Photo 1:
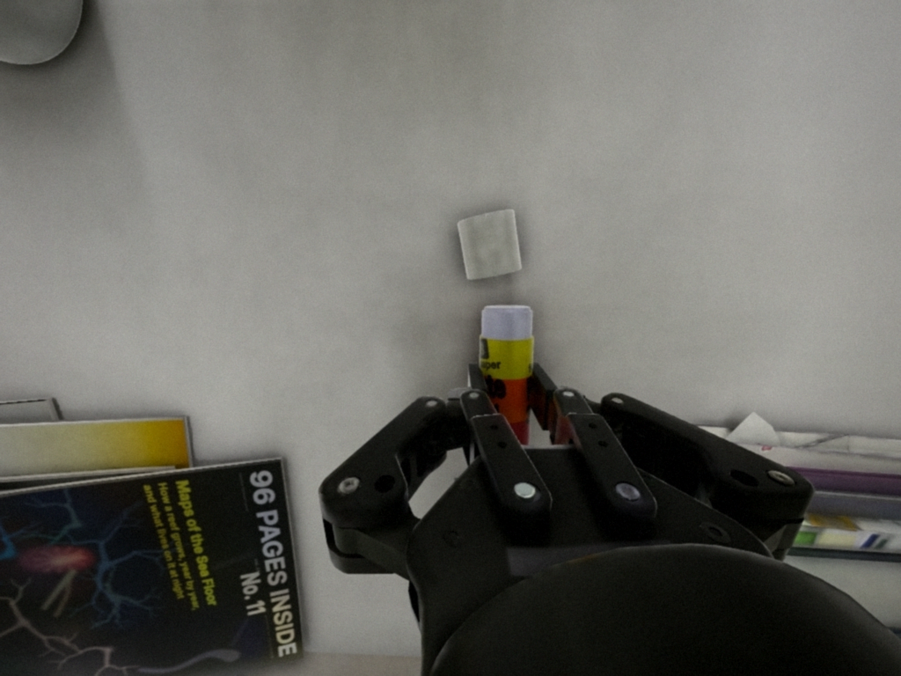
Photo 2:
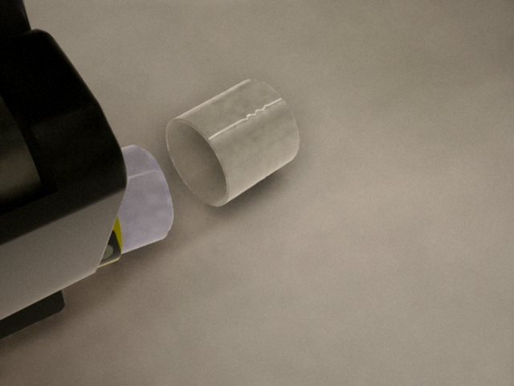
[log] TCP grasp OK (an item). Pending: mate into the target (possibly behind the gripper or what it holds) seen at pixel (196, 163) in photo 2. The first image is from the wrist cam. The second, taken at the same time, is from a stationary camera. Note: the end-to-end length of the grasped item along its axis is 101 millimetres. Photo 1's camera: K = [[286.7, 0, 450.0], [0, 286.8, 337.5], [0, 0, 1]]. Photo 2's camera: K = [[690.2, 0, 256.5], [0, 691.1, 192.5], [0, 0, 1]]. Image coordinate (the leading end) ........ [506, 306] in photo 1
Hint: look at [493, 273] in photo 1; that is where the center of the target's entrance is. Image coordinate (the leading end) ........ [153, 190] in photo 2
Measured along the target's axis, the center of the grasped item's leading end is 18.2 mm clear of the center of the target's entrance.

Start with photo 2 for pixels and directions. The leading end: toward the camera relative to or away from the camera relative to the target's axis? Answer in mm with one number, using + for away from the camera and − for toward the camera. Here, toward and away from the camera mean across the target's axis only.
-5.7

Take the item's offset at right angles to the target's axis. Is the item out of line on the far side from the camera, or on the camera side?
On the camera side, 5.7 mm.
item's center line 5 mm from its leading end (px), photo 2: [136, 195]
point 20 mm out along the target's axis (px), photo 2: [141, 196]

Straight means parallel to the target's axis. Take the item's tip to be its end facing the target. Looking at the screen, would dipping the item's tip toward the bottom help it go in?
No

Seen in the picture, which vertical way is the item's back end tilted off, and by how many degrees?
Up, 12°
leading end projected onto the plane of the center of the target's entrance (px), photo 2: [204, 159]
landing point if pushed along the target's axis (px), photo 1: [501, 272]
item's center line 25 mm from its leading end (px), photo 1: [505, 351]
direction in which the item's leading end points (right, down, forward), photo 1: [-0.01, -0.98, -0.18]

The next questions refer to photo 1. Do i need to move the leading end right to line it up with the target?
no

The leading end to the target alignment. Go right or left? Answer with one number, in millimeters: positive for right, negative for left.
-4.1
